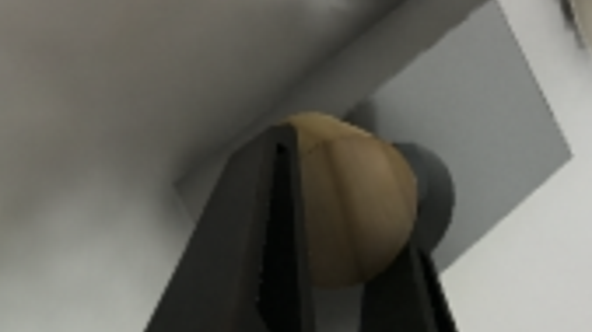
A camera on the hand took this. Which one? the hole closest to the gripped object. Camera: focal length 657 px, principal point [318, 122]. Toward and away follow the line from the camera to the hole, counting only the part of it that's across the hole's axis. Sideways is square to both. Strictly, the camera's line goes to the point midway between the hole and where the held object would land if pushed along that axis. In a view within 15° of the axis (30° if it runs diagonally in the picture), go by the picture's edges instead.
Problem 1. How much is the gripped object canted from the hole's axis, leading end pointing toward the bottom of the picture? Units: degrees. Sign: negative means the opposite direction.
3
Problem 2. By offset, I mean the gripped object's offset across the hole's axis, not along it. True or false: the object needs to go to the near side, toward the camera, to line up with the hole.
False
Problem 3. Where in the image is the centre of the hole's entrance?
[393, 211]
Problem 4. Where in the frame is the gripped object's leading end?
[305, 182]
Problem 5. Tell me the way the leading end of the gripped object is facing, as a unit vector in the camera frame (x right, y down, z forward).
[-0.40, -0.20, 0.89]
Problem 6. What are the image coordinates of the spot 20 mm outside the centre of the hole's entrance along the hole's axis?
[438, 245]
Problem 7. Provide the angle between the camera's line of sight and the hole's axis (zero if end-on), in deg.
36°
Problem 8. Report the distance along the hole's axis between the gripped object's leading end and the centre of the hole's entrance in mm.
1.3 mm
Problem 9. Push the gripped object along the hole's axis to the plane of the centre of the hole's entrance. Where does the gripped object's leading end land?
[303, 180]
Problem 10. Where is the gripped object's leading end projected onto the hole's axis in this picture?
[395, 213]
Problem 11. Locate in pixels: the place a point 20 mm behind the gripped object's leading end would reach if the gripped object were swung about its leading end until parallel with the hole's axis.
[342, 215]
